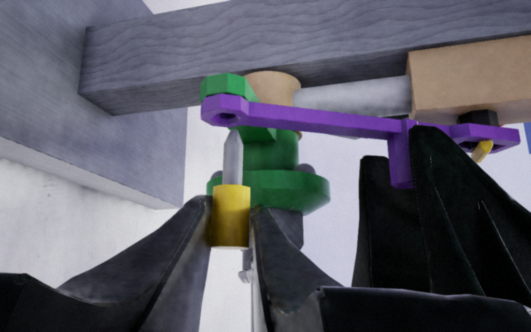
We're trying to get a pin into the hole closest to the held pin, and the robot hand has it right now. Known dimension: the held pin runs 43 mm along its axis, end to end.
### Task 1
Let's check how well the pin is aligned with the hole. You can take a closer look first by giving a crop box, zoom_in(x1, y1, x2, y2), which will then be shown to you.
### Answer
zoom_in(160, 70, 300, 210)
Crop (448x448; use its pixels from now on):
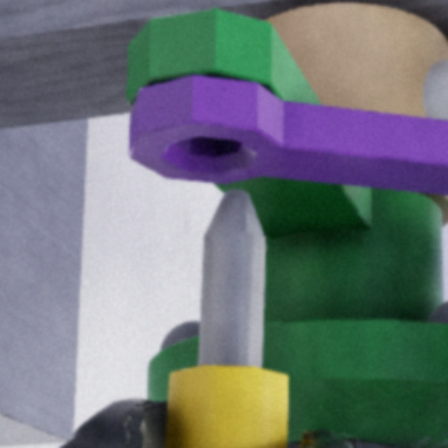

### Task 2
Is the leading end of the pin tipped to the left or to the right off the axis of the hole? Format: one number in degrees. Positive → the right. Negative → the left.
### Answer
+1

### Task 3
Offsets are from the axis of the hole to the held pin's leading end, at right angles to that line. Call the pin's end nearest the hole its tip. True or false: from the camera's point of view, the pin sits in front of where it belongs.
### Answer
True

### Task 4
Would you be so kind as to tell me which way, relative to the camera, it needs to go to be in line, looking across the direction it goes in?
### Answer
Away from the camera

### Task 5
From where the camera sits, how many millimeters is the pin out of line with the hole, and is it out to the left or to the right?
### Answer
3.3 mm, to the right

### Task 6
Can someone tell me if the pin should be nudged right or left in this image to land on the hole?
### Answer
It should be nudged left.

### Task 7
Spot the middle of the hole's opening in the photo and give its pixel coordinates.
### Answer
[209, 154]

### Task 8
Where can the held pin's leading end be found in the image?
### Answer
[236, 192]

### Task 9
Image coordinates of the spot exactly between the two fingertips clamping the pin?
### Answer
[222, 400]

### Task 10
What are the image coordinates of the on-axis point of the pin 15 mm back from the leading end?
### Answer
[232, 317]

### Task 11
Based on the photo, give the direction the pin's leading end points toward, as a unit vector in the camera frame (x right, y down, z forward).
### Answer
[0.01, -0.96, 0.27]

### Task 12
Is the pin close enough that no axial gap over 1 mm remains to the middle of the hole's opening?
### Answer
No

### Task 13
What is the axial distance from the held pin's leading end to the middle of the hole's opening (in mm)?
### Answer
5.4 mm

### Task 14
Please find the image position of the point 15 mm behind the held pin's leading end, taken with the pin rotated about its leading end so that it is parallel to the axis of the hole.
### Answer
[234, 317]

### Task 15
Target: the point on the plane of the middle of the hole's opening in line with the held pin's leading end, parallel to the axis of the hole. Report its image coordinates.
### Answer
[237, 149]

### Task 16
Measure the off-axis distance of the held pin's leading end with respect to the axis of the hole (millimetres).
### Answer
3.9 mm
